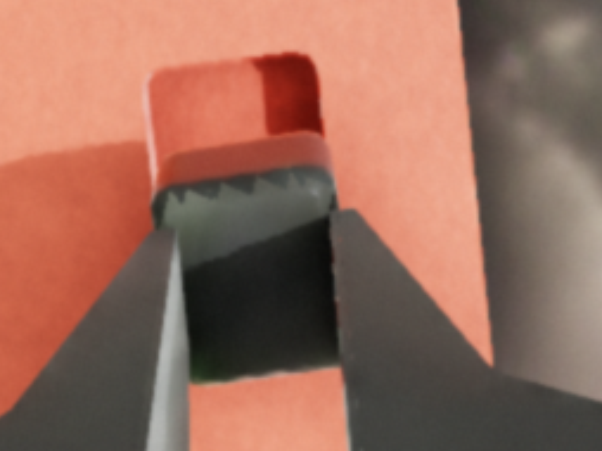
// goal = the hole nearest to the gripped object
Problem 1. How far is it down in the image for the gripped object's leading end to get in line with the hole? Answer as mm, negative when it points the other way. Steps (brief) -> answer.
Leading end at [256, 230], hole at [238, 160]
Gap along the axis ≈ 15.9 mm
Pushed straight in, it lands at [258, 206]
Its miss has a component of 45.5 px down in the image
Scale that way ≈ 12.56 px/mm
Offset = 45.5 / 12.56 = 3.6 mm
Final answer: -3.6
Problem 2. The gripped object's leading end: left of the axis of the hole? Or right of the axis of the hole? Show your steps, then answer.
Leading end at [256, 230], hole at [238, 160]
Gap along the axis ≈ 15.9 mm
Pushed straight in, it lands at [258, 206]
Its miss has a component of 20.3 px right
Scale that way ≈ 12.6 px/mm
Offset = 20.3 / 12.6 = 1.6 mm
Final answer: Right
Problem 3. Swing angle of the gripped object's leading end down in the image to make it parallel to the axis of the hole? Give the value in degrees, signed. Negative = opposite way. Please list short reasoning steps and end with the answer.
Leading end at [256, 230]
10 mm back along its center line: [255, 280]
If it were straight, that would be at [254, 249]
The difference has a component of 31.7 px down in the image
At about 15.37 px/mm, that's 31.7 / 15.37 = 2.1 mm
Its rear end leans asin(2.1 / 10) = 12° that way, so its leading end points up in the image
Final answer: +12
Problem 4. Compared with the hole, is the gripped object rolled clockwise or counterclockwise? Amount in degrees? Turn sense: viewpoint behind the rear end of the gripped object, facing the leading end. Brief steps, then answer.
Across its leading end, its midline runs from [172, 242] to [340, 217]
Matched to the hole, that would run from [172, 239] to [340, 221]
So it's rolled about 3° counterclockwise
Final answer: Counterclockwise, 3°
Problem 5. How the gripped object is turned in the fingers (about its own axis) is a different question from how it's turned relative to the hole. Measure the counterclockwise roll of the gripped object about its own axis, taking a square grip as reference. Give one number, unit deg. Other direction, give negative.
+4
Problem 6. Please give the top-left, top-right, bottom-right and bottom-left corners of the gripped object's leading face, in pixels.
[155, 149], [326, 122], [354, 309], [189, 333]
